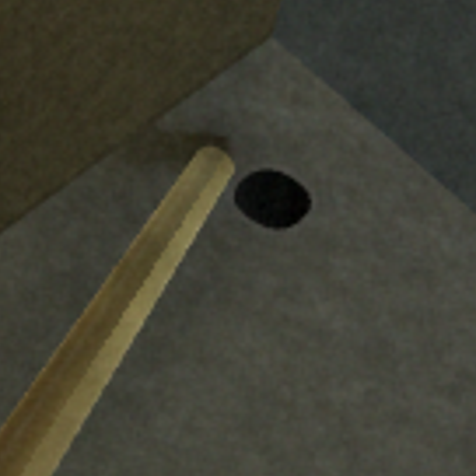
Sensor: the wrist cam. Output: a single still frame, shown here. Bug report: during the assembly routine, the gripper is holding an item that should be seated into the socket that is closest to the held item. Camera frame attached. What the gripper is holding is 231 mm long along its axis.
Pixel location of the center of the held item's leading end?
[215, 162]
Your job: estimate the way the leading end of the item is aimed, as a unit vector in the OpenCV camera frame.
[0.46, -0.59, 0.67]
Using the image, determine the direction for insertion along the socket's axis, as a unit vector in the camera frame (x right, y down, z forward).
[0.25, -0.61, 0.75]
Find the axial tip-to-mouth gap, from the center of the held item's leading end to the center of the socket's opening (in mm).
1.5
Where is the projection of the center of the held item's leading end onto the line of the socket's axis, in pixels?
[268, 213]
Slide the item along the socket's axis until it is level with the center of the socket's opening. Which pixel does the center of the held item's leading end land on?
[218, 149]
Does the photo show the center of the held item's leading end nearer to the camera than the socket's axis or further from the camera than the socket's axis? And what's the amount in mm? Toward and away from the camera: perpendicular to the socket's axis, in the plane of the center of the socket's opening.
3.2 mm nearer
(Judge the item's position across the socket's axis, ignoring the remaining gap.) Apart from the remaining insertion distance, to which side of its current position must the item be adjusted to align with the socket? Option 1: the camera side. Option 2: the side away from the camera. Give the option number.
2
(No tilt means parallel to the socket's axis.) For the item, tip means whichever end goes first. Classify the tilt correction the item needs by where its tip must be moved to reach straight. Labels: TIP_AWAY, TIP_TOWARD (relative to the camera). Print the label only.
TIP_AWAY
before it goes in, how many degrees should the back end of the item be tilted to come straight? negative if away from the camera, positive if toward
+3.9°
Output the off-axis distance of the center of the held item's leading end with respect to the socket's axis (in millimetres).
5.5
